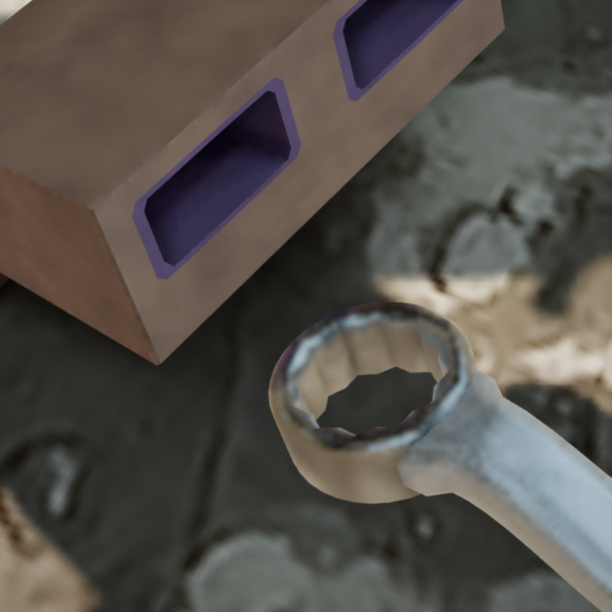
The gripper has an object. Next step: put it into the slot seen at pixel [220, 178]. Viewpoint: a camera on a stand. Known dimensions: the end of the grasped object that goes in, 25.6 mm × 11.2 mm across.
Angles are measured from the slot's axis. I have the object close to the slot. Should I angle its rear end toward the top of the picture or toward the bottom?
Bottom
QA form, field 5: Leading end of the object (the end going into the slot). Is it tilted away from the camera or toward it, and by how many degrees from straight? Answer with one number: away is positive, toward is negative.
4°
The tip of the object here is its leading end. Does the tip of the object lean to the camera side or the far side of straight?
It leans to the far side, by 4°.
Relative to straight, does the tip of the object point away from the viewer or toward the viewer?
away
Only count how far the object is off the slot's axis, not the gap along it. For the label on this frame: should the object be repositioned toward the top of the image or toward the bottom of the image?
Top
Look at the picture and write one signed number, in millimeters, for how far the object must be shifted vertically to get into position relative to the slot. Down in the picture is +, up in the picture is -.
-18.5 mm
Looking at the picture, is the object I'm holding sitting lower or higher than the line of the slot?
lower
